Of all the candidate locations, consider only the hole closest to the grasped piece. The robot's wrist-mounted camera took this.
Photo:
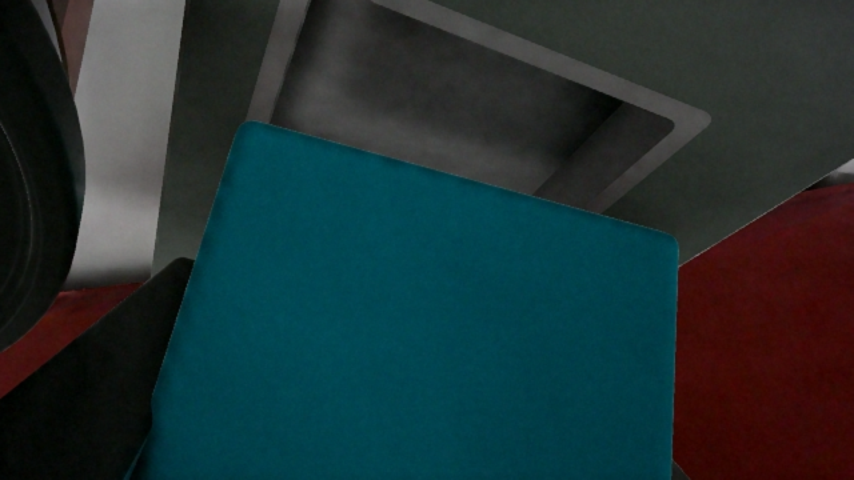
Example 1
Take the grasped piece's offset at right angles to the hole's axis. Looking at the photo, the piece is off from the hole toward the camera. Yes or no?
Yes
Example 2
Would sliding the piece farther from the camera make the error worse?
No
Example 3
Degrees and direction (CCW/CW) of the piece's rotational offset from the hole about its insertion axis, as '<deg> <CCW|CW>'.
5.8 CCW
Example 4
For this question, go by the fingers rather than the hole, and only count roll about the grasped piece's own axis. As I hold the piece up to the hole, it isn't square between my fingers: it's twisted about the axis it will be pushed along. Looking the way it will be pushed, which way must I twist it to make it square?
Clockwise
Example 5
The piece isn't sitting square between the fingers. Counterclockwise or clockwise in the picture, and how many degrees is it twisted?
Counterclockwise, 6.3°
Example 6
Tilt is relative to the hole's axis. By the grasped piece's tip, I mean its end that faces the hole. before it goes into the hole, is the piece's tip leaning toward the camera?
yes
